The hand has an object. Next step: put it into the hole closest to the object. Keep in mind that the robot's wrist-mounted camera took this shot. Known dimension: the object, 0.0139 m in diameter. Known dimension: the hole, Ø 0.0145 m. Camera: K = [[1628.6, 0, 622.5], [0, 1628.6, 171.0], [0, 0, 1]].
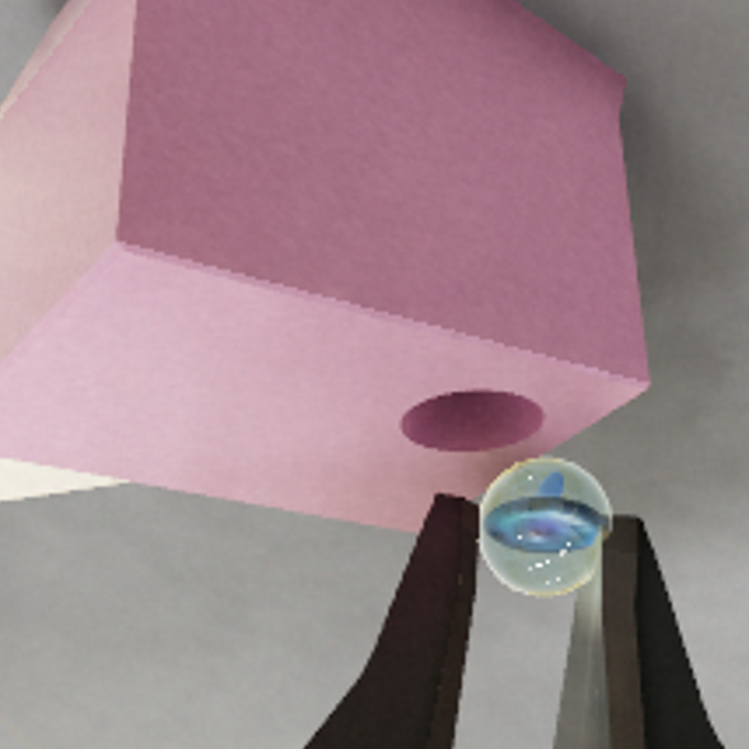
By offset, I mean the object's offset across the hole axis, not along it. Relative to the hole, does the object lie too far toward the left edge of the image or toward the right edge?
It lies too far toward the right edge.
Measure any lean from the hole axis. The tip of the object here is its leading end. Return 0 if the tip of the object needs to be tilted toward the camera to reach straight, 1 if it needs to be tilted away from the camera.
0
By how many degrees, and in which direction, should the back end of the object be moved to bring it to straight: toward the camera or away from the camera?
6°, away from the camera
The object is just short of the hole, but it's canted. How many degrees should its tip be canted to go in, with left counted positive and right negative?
+5°
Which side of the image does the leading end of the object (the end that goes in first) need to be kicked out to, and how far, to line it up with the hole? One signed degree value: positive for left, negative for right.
5°
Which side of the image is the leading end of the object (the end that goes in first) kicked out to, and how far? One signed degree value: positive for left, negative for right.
-5°
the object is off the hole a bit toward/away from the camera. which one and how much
away, 9.0 mm
